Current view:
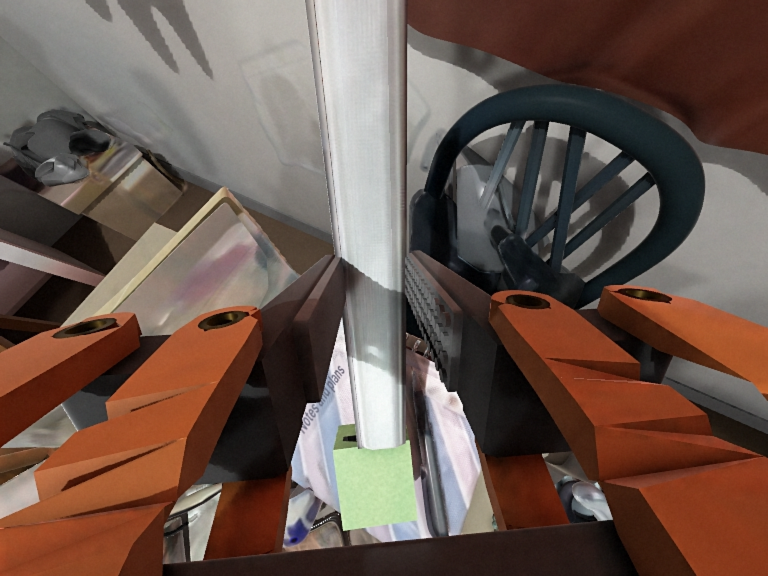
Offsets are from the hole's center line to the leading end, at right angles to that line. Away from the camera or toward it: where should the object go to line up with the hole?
Away from it
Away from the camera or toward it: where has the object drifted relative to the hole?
Toward it
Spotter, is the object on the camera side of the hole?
Yes
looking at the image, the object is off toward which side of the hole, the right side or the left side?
the right side
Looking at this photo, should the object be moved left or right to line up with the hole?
It should be moved left.
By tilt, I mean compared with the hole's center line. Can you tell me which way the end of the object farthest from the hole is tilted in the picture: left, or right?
Right
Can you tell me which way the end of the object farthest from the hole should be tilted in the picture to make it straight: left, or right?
Left
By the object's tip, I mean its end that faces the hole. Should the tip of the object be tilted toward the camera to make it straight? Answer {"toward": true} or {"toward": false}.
{"toward": true}
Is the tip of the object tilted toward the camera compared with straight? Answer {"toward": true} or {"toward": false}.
{"toward": false}
